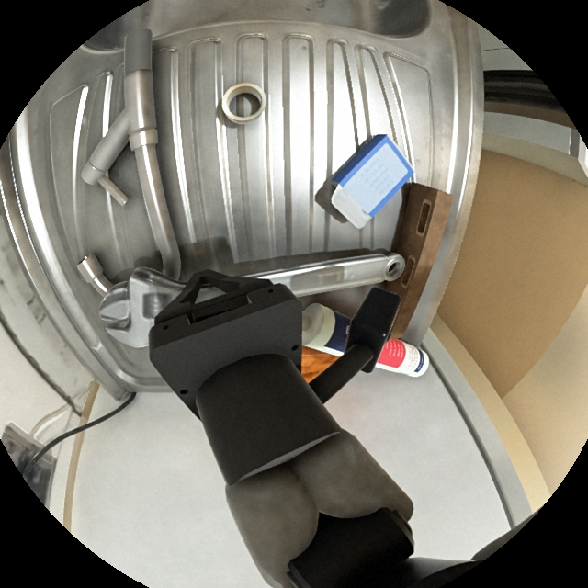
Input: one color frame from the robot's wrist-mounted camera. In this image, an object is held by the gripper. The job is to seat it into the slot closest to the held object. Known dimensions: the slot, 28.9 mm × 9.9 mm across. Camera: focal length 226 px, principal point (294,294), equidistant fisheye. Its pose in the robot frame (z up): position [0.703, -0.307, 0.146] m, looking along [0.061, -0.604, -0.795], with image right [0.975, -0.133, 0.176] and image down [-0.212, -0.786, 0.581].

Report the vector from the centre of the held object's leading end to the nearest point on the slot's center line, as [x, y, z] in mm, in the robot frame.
[-0.6, -2.9, 8.4]
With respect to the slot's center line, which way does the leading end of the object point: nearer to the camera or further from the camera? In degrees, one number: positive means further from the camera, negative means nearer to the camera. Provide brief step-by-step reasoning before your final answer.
If it were straight, the object would be seen about 52° from end-on
It's seen about 50° from end-on
Its rear end leans 52 - 50 = 2° nearer to the camera, so its leading end points further from the camera
Answer: 2
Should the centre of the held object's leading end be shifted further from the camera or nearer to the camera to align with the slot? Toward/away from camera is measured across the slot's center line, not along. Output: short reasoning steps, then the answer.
Leading end at (402,265), slot at (407,272)
Gap along the axis ≈ 1.9 mm
Pushed straight in, it lands at (404,265)
Its miss has a component of 3.4 px further from the camera
Scale that way ≈ 0.59 px/mm
Offset = 3.4 / 0.59 = 5.8 mm
Answer: Nearer
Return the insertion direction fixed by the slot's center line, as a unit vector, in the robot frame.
[0.98, -0.19, 0.00]
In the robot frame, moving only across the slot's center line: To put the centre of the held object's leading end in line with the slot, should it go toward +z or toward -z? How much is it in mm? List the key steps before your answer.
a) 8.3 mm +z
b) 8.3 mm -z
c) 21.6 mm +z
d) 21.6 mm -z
Move toward the bottom of the picture ≈ 6.8 mm, along [-0.17, -0.85, 0.50]
Move further from the camera ≈ -5.7 mm, along [-0.10, -0.49, -0.86]
z: 6.8 × 0.5 + -5.7 × -0.86 = 8.3 mm
Answer: a
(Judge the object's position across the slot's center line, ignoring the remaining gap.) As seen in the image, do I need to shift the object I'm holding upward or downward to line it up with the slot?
downward
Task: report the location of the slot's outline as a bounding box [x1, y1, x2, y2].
[402, 258, 414, 285]
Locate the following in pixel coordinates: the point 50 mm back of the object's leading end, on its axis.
(362,271)
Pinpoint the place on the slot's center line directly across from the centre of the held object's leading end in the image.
(406,272)
